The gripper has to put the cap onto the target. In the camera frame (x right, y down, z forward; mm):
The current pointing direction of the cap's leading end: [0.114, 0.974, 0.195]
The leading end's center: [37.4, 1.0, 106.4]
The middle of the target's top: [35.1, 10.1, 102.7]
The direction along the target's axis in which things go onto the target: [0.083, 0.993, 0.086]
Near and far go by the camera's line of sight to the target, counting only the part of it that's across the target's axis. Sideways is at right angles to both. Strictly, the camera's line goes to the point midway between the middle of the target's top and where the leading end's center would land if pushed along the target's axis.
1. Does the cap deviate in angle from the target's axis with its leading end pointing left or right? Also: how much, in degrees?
left, 0.3 degrees
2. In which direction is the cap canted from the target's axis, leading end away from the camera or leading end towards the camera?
away
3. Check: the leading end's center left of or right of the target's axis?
right
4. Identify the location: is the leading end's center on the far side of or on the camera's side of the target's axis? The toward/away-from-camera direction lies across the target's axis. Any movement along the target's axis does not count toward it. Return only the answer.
far side
